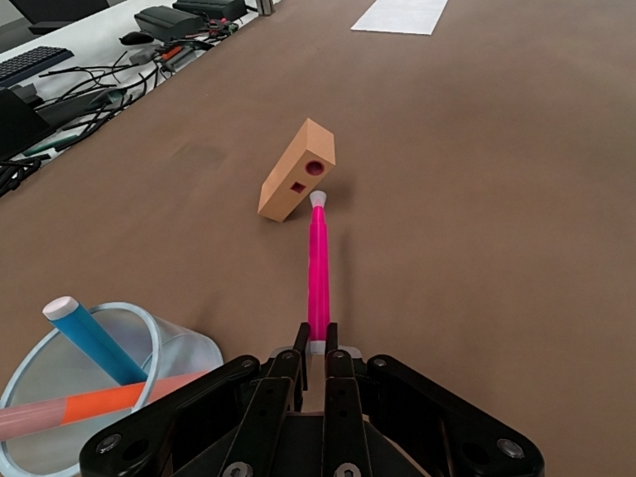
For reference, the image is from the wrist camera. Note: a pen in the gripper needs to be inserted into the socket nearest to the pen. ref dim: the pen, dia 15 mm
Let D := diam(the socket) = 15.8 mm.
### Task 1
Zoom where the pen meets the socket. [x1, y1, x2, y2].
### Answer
[270, 150, 370, 250]
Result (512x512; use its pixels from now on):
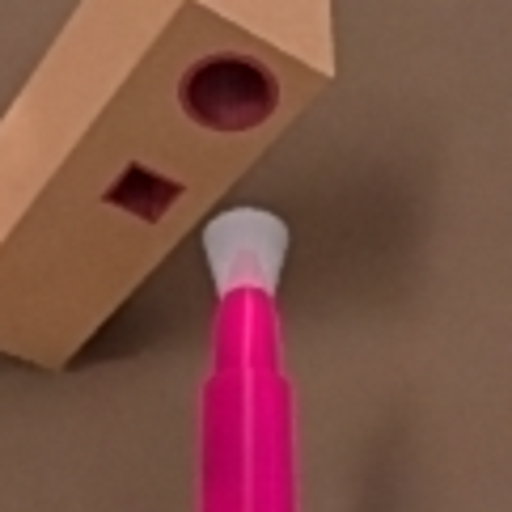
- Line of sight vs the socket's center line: 41°
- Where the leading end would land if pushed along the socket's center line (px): [245, 100]
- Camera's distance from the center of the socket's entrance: 23.8 cm
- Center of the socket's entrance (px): [228, 93]

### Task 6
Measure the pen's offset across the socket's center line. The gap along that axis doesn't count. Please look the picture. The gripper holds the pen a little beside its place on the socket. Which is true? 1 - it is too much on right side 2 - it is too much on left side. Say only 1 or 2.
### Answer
1
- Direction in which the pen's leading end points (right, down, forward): [0.00, -0.85, 0.52]
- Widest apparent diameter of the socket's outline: 83 px
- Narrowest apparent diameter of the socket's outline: 65 px

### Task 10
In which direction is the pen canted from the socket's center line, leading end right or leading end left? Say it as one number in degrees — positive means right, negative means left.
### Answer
0
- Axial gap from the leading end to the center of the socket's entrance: 34 mm
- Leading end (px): [246, 230]
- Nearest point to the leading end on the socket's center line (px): [227, 224]

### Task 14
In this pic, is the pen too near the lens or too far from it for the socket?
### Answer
Too far
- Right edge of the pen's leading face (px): [285, 230]
